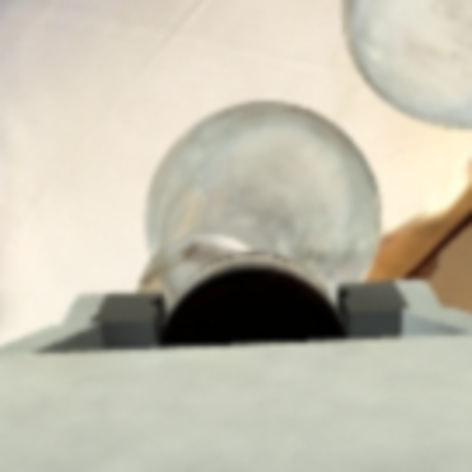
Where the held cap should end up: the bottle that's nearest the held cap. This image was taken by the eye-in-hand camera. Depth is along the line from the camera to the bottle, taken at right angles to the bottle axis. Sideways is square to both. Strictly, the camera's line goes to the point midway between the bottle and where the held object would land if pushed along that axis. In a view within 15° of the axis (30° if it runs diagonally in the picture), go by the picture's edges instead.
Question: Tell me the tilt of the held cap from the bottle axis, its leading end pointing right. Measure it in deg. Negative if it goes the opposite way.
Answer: -5

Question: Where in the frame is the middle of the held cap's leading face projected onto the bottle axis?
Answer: [192, 328]

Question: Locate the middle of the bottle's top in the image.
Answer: [197, 320]

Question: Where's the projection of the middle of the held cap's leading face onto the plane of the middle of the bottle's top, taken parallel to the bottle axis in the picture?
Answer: [255, 330]

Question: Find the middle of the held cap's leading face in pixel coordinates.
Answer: [253, 338]

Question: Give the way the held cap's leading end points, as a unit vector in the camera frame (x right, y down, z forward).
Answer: [-0.01, -0.24, 0.97]
